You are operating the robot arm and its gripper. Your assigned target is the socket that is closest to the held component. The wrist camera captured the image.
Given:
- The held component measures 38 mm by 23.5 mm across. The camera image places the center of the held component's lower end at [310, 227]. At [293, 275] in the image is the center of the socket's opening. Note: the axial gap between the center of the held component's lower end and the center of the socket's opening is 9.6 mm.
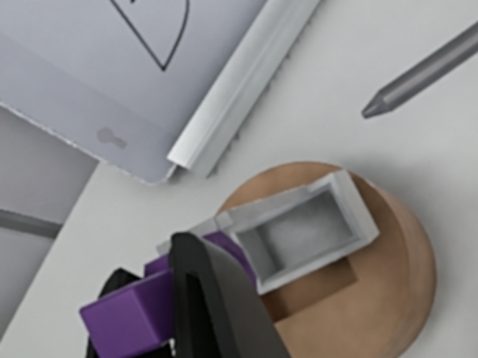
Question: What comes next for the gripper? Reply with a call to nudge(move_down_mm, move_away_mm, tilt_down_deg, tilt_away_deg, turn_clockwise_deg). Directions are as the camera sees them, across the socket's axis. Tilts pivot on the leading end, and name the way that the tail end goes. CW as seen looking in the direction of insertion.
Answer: nudge(16.4, 7.0, -15, 10, -3)
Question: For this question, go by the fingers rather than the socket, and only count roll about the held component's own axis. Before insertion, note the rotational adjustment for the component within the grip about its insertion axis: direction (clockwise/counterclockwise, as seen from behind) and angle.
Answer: Counterclockwise, 5°
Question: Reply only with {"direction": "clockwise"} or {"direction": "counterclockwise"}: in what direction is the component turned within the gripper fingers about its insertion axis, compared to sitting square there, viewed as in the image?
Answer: {"direction": "clockwise"}
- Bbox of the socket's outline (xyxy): [235, 216, 358, 331]
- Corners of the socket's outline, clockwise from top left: [235, 268], [327, 216], [358, 280], [260, 331]
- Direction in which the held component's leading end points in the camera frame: [0.39, 0.10, 0.92]
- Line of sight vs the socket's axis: 26°
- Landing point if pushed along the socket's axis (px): [322, 230]
